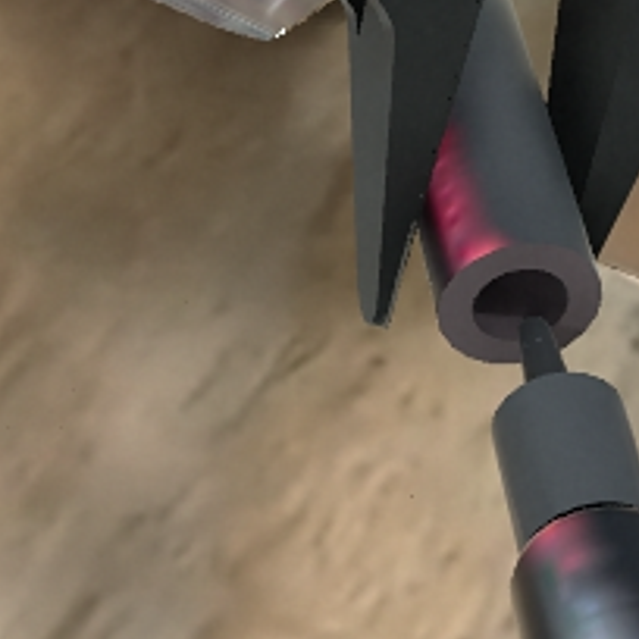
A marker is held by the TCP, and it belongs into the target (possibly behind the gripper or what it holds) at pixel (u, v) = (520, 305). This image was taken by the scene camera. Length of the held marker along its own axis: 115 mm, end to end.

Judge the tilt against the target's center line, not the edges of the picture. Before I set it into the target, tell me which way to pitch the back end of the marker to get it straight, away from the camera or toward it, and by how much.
Away from the camera by 3°
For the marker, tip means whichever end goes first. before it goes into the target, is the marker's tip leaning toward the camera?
no
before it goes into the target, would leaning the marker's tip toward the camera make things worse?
no
